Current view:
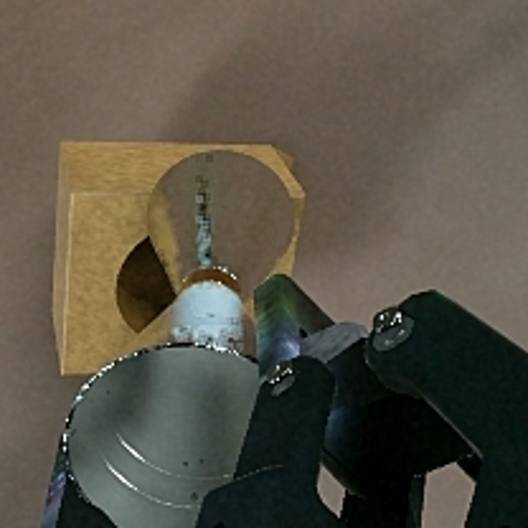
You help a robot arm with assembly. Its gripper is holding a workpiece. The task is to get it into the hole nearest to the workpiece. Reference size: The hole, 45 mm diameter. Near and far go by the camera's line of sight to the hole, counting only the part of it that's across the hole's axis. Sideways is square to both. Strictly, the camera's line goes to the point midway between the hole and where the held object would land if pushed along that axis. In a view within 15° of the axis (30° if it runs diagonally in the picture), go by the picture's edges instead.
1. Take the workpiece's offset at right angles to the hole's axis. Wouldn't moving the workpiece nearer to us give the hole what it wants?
No

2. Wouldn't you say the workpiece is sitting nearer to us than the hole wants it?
Yes

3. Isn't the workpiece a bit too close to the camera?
Yes

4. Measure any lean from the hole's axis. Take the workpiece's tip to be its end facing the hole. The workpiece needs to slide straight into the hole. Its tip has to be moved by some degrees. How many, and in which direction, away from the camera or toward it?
10.7 degrees, toward the camera.

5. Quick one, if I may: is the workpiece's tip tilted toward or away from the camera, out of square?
Away

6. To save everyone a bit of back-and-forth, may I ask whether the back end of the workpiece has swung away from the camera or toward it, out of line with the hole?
Toward

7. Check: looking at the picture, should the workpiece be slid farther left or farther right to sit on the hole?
Farther left

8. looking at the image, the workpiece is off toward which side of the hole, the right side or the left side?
the right side

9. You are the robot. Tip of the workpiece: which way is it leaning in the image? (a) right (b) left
a

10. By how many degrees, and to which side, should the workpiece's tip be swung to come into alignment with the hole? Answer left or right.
12.7 degrees, left
